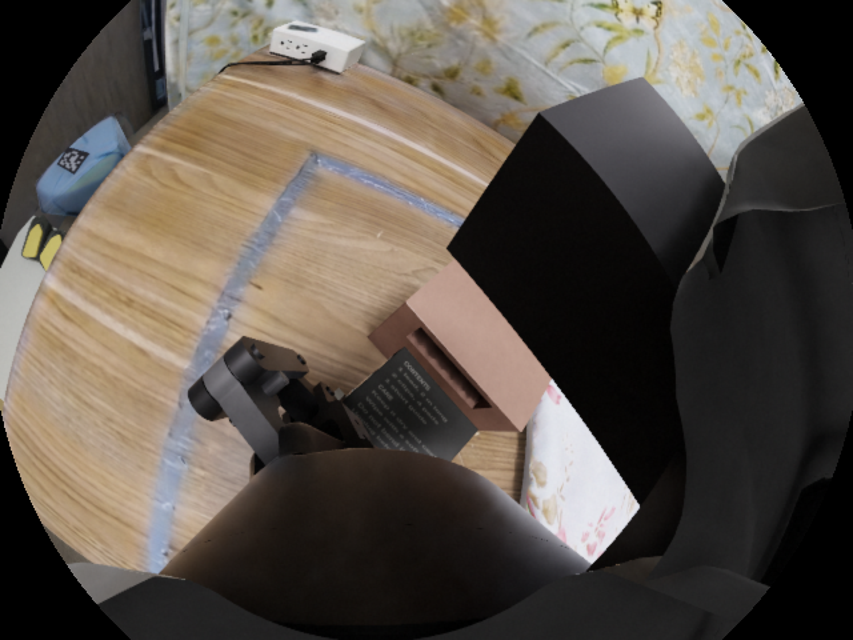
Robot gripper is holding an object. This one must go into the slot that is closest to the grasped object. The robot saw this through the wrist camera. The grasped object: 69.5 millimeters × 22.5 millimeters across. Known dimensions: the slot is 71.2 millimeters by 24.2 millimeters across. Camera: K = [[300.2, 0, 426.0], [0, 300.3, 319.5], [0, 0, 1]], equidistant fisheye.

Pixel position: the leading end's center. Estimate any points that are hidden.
(436, 391)
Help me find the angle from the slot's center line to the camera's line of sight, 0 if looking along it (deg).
64°
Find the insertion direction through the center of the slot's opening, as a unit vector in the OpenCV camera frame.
[0.61, -0.60, 0.51]
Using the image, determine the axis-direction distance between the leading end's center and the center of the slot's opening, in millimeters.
17 mm
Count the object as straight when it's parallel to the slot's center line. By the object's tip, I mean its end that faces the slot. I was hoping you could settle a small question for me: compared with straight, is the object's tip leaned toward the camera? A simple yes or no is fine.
Yes
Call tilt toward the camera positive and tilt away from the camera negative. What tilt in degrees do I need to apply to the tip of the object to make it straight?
-3°
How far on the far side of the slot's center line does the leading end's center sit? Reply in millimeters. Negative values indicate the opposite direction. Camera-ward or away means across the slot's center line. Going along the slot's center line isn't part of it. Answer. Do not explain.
-1
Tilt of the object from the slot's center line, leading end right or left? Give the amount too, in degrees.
right, 4°
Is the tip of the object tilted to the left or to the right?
The tip is tilted to the right.
